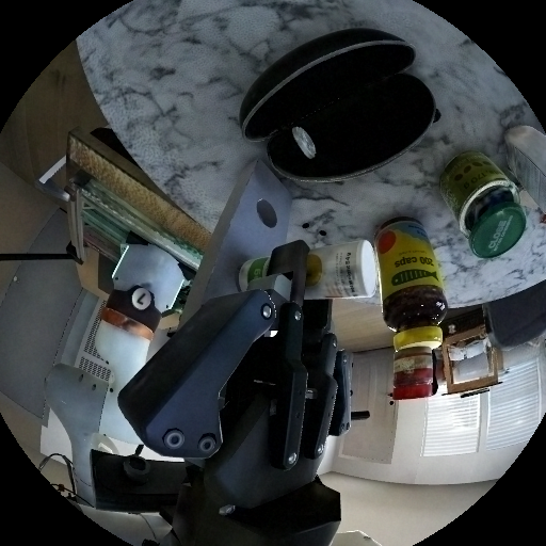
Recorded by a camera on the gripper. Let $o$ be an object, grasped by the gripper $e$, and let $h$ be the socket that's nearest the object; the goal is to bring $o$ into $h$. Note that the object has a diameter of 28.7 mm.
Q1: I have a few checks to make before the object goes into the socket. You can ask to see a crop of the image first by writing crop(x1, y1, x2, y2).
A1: crop(160, 200, 370, 410)
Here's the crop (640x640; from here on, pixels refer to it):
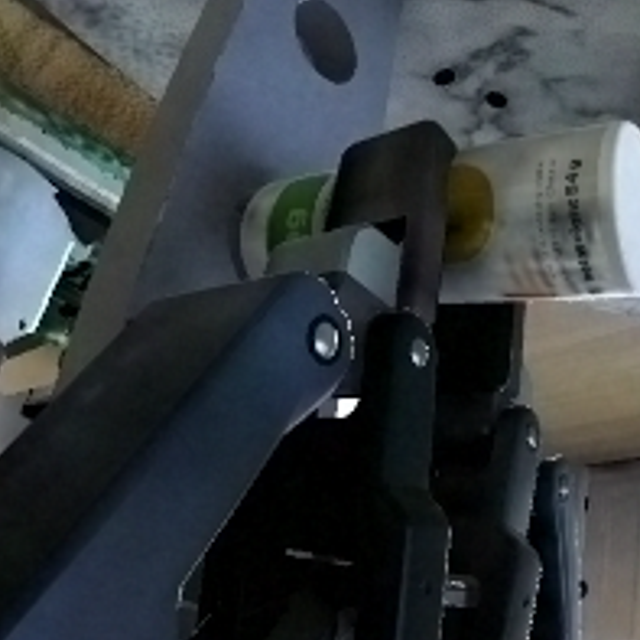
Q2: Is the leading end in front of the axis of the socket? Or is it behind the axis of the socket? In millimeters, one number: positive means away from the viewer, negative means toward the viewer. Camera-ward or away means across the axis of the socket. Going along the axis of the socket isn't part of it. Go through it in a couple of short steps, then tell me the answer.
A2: Leading end at [287, 242], socket at [274, 247]
Gap along the axis ≈ 5.9 mm
Pushed straight in, it lands at [269, 247]
Its miss has a component of 4.3 px toward the viewer
Scale that way ≈ 2.82 px/mm
Offset = 4.3 / 2.82 = 1.5 mm
Answer: -1.5
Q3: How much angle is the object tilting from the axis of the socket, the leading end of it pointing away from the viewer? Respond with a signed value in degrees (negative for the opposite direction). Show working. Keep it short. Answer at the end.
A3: If it were straight, the object would be seen about 49° from end-on
It's seen about 43° from end-on
Its tail end leans 49 - 43 = 6° toward the viewer, so its leading end points away from the viewer
Answer: 6
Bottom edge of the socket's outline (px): [290, 306]
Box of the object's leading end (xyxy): [240, 181, 329, 303]
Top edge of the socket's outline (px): [257, 188]
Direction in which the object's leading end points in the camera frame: [-0.74, 0.08, 0.67]
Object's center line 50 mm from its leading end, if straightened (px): [478, 187]
